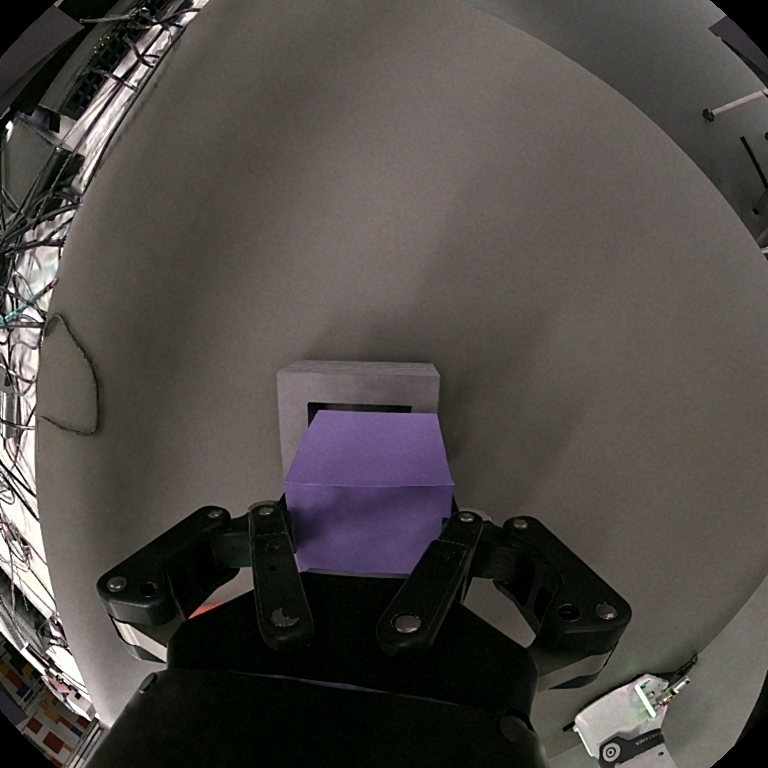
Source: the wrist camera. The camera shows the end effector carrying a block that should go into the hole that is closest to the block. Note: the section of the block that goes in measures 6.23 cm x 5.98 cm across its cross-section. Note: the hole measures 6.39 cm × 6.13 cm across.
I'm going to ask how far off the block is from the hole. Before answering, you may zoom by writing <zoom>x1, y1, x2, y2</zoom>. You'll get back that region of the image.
<zoom>290, 370, 520, 600</zoom>
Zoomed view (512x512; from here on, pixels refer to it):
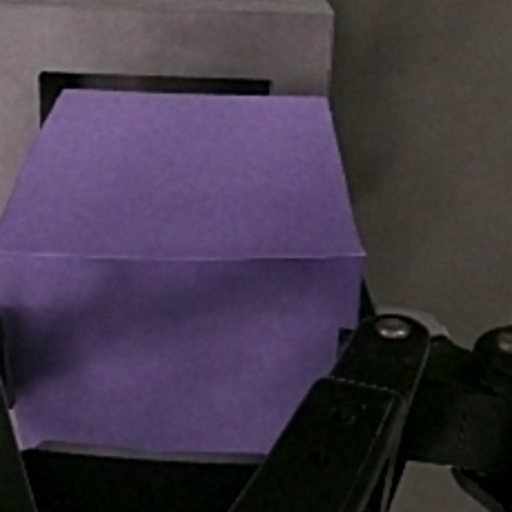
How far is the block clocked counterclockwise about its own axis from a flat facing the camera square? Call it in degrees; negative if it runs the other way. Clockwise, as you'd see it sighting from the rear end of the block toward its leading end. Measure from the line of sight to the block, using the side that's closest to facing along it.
6
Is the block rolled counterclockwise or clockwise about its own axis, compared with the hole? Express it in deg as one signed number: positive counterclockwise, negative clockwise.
0
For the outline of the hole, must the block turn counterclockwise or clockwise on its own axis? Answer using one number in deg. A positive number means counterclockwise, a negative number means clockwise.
0
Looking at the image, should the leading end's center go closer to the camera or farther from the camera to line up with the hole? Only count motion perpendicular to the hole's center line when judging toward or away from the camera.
farther
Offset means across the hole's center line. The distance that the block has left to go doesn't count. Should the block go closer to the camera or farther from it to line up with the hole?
Farther
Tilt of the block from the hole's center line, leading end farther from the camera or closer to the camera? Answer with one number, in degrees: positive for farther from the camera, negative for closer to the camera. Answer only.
-7
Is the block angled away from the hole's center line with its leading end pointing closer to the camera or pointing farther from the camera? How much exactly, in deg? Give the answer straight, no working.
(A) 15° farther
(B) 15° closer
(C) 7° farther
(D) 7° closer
D
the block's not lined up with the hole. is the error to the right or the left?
to the right
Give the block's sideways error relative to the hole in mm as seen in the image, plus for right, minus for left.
+11.1 mm
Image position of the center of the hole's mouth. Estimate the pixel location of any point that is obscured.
(155, 183)
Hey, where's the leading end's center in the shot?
(195, 204)
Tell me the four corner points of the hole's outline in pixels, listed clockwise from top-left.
(37, 71), (280, 79), (269, 286), (48, 274)
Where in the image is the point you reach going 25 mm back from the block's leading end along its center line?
(187, 265)
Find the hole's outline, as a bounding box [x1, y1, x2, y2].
[37, 71, 280, 286]
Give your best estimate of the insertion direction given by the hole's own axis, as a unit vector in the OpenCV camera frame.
[0.05, -0.20, 0.98]
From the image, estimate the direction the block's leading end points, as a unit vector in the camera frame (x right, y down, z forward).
[0.05, -0.32, 0.95]
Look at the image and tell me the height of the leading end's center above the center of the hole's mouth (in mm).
22.8
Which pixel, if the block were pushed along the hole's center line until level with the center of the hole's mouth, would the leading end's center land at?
(200, 168)
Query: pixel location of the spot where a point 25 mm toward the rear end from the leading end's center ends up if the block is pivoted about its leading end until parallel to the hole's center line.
(187, 252)
